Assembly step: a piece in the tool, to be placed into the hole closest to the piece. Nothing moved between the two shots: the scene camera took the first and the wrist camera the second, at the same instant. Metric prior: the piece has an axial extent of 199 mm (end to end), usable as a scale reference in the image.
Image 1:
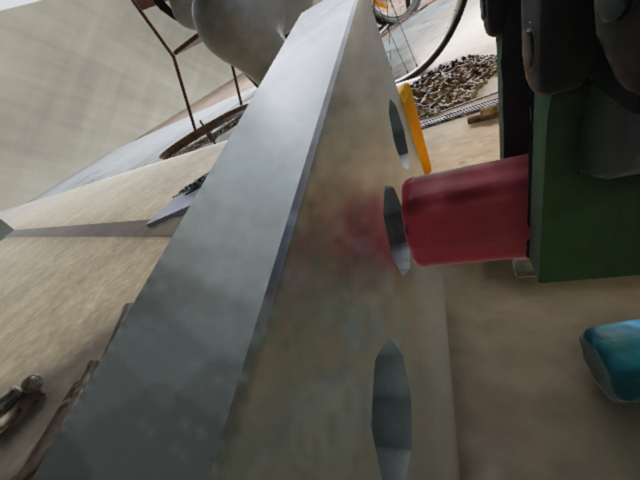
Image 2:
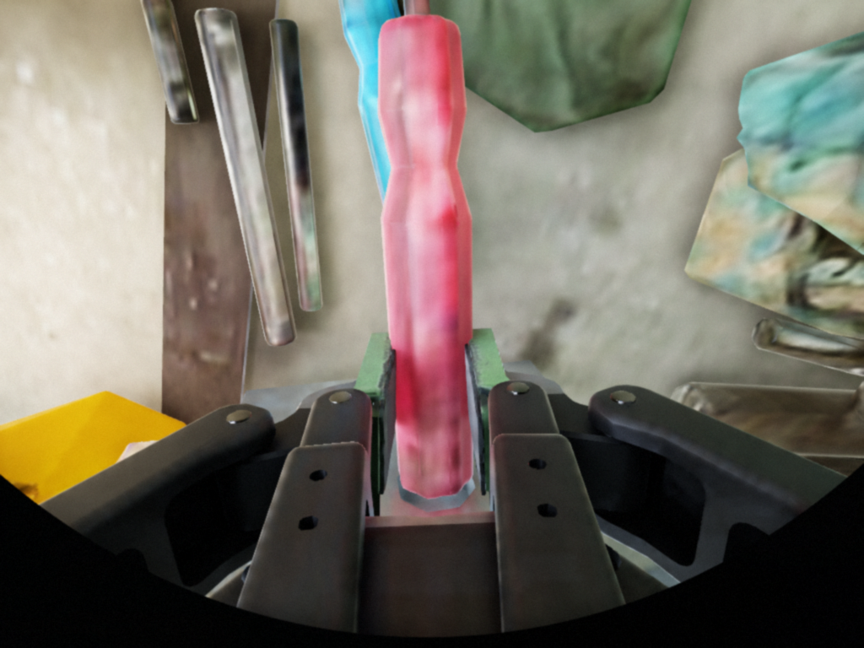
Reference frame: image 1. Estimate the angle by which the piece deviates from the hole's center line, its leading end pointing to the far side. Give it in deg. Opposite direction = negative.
-3
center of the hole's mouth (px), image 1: [397, 229]
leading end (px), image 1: [408, 223]
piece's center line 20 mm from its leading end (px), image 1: [493, 210]
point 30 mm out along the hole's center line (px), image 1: [528, 206]
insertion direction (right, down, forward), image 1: [-0.88, 0.16, 0.45]
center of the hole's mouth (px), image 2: [435, 482]
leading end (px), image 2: [435, 477]
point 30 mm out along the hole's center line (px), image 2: [433, 402]
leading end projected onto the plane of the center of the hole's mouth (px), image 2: [435, 485]
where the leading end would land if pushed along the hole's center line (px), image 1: [396, 225]
